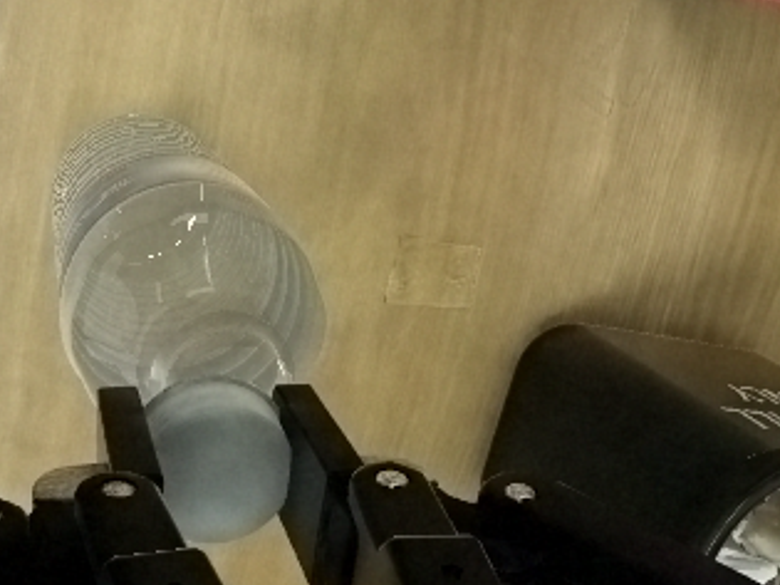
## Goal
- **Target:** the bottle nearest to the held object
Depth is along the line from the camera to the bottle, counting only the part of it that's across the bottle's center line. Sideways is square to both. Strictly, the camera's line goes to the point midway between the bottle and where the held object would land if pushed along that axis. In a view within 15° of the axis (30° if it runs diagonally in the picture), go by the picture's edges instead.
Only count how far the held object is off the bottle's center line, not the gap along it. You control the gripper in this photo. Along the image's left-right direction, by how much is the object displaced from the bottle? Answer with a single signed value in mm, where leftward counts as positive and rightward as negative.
+7.4 mm
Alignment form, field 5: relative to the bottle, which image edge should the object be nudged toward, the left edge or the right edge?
Right edge
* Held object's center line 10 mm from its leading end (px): (217, 474)
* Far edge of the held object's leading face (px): (232, 509)
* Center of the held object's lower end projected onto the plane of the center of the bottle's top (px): (191, 401)
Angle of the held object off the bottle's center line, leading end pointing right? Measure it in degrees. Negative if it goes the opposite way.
0.1
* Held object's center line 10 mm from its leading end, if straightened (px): (217, 475)
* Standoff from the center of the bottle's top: 19.5 mm
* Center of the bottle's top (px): (226, 390)
